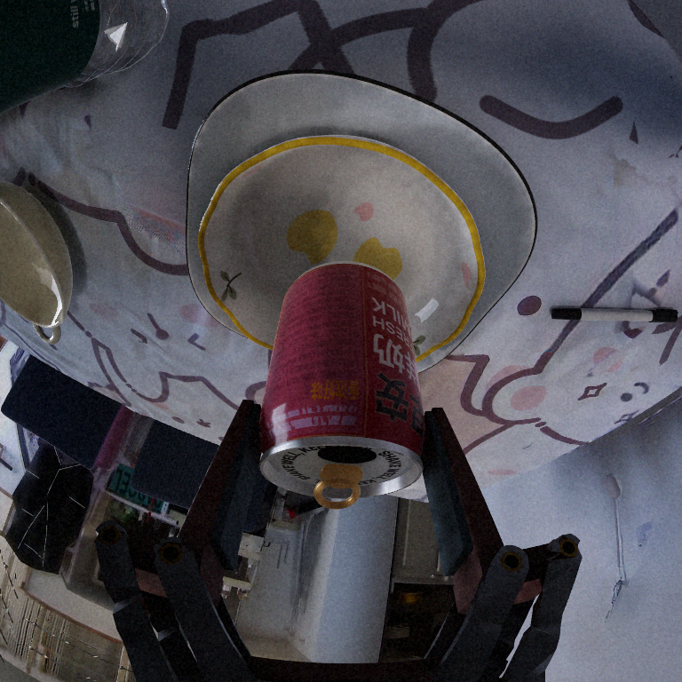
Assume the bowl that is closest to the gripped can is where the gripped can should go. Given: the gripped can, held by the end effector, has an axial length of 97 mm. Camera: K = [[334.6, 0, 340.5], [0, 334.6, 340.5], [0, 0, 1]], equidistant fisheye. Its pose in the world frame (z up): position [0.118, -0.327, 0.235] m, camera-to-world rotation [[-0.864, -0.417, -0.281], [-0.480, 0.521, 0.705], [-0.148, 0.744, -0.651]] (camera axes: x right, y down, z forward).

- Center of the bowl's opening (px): (334, 283)
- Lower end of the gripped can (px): (344, 310)
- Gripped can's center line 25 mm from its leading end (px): (343, 345)
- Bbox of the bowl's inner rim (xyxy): [206, 144, 476, 368]
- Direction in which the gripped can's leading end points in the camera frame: [0.02, -0.73, 0.68]
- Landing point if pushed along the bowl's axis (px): (345, 304)
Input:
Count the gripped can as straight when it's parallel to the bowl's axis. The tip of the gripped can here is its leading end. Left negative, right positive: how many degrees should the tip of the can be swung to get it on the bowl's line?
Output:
7°
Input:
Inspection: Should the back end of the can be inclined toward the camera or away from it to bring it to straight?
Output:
The back end should be inclined 3° away from the camera.
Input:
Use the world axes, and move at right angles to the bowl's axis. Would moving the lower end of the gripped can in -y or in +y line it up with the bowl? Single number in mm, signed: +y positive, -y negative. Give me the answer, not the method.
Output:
-9
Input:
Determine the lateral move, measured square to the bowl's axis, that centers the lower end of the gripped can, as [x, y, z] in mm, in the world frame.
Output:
[11.7, -9.3, 0.0]
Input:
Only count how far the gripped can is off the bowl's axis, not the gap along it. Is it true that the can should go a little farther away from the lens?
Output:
No
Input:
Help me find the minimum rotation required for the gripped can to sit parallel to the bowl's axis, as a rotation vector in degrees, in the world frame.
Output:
[-5, 6, 0]
